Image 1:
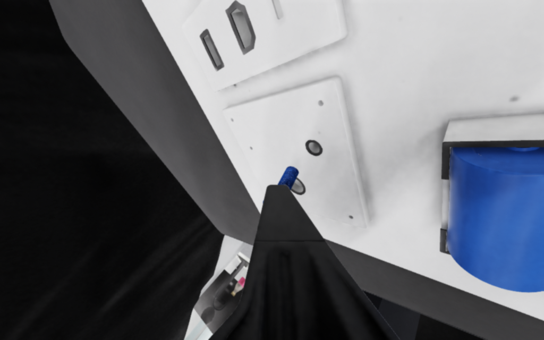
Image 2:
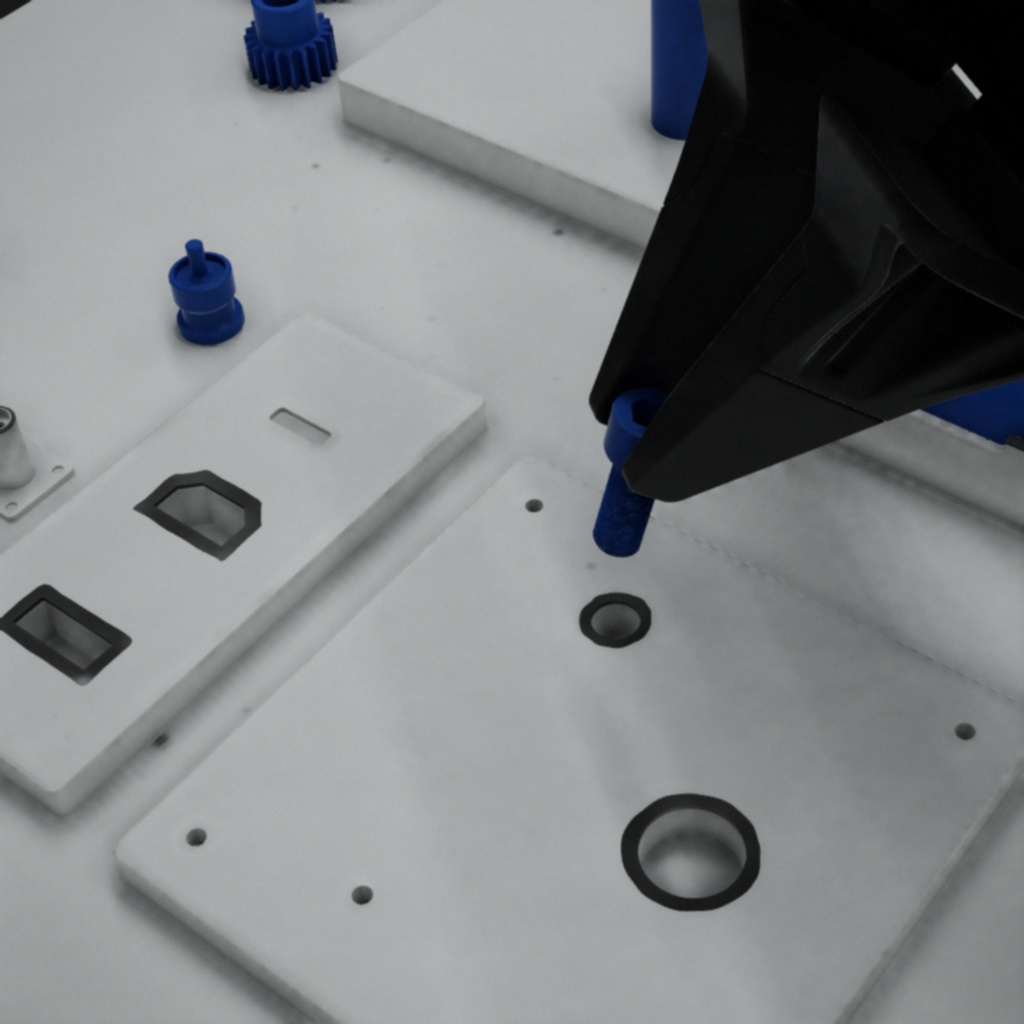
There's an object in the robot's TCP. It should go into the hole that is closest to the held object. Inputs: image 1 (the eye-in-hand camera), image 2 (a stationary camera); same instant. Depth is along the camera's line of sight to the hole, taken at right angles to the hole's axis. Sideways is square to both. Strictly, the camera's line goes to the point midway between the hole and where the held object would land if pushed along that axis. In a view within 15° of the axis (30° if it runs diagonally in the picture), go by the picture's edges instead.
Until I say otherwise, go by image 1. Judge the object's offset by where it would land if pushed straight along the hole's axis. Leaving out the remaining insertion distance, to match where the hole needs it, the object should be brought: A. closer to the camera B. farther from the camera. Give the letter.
A

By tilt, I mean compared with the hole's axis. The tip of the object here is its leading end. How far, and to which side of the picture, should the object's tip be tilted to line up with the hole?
12° to the right
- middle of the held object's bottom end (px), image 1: (292, 170)
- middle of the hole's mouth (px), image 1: (313, 148)
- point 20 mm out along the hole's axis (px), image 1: (297, 164)
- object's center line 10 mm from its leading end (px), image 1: (286, 182)
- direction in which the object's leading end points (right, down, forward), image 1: [0.44, -0.70, 0.57]
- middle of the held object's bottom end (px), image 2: (616, 540)
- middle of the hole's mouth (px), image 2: (615, 619)
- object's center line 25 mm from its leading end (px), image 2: (647, 429)
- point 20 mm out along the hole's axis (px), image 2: (613, 544)
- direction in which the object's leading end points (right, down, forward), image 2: [-0.16, 0.70, 0.69]
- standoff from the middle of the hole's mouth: 23.8 mm
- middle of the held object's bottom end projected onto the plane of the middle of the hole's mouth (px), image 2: (618, 630)
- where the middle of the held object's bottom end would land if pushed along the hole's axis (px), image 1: (312, 150)

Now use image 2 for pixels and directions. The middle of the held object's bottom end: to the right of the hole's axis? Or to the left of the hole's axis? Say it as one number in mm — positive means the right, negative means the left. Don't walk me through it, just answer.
0.5

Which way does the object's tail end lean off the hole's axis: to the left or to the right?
right
